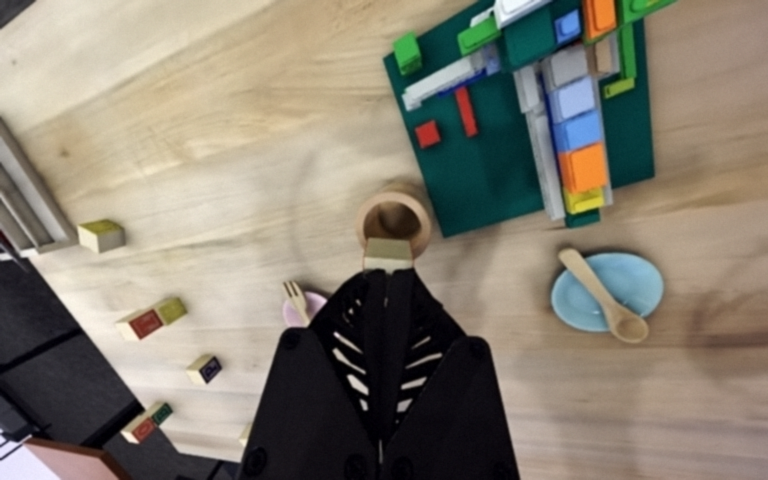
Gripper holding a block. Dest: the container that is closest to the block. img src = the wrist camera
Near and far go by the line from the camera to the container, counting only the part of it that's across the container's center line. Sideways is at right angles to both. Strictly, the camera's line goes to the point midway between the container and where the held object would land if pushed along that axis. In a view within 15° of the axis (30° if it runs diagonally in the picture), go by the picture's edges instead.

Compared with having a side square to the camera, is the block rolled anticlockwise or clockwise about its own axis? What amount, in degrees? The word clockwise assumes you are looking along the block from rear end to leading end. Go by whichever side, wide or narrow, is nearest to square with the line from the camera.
3° clockwise
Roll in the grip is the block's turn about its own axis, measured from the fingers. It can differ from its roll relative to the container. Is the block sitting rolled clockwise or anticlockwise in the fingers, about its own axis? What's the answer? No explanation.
clockwise
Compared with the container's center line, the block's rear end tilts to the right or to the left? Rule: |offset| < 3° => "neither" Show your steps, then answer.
Leading end at (387, 257)
20 mm back along its center line: (387, 272)
If it were straight, that would be at (381, 270)
The difference has a component of 6.0 px to the right
At about 1.55 px/mm, that's 6.0 / 1.55 = 3.9 mm
Its rear end leans asin(3.9 / 20) = 11° that way, so its leading end points to the left
Answer: right
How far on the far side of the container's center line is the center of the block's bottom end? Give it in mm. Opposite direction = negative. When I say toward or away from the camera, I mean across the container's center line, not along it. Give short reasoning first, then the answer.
Leading end at (387, 257), container at (391, 230)
Gap along the axis ≈ 12.2 mm
Pushed straight in, it lands at (390, 250)
Its miss has a component of 18.0 px further from the camera
Scale that way ≈ 1.2 px/mm
Offset = 18.0 / 1.2 = 15.0 mm
Answer: 15.0
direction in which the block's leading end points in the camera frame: [0.03, -0.42, 0.91]
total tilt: 11°
